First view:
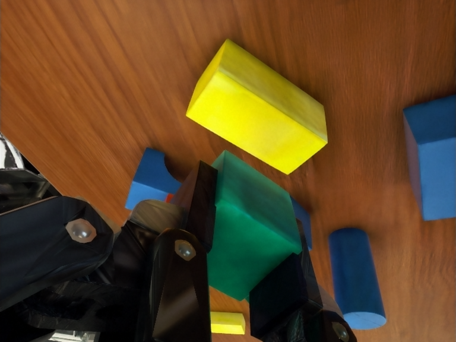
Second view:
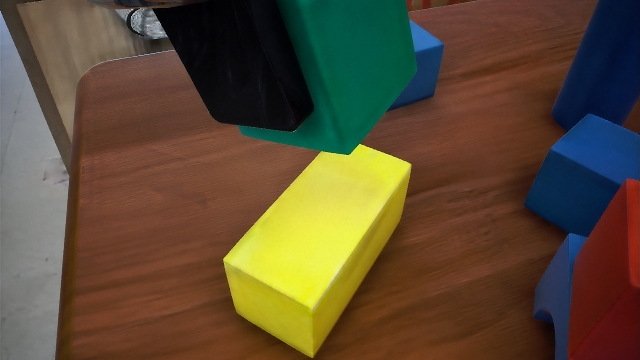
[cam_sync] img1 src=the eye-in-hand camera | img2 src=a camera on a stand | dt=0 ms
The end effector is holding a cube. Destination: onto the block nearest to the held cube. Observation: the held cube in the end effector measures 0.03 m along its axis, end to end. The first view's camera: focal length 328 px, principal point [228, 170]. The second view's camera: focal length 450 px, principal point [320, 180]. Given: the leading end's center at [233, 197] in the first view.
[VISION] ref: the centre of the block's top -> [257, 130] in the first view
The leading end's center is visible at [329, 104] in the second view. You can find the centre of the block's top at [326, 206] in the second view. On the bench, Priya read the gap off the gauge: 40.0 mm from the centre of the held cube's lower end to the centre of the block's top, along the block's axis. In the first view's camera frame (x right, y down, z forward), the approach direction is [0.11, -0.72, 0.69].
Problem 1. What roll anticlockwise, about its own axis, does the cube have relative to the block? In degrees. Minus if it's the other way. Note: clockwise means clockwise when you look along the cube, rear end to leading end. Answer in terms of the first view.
-3
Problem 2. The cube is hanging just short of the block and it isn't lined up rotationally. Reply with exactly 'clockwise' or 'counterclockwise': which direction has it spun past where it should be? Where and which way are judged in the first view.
clockwise
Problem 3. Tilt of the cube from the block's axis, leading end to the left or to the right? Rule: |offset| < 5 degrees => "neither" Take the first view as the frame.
neither
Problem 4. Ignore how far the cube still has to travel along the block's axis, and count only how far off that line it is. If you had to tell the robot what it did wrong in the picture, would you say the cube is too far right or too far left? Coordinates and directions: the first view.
I'd say it's too far left.
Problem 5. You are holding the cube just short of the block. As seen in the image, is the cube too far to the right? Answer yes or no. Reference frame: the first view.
No
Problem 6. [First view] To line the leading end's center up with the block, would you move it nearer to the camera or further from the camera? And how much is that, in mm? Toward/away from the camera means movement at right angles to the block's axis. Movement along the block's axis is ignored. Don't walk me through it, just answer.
nearer, 0.4 mm
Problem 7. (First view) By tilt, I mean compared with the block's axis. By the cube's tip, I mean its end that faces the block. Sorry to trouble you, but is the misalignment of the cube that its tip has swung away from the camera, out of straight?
Yes
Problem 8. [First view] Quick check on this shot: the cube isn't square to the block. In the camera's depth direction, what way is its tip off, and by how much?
Away from the camera, 17°
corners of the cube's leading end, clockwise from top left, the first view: [225, 147], [289, 192], [240, 240], [178, 202]
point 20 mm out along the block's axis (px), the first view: [254, 160]
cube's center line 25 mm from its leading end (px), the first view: [232, 244]
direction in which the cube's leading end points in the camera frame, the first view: [0.03, -0.50, 0.87]
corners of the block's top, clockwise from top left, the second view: [336, 134], [413, 163], [312, 310], [220, 258]
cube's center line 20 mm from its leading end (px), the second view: [300, 16]
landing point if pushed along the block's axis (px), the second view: [328, 223]
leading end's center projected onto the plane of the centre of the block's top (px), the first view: [242, 129]
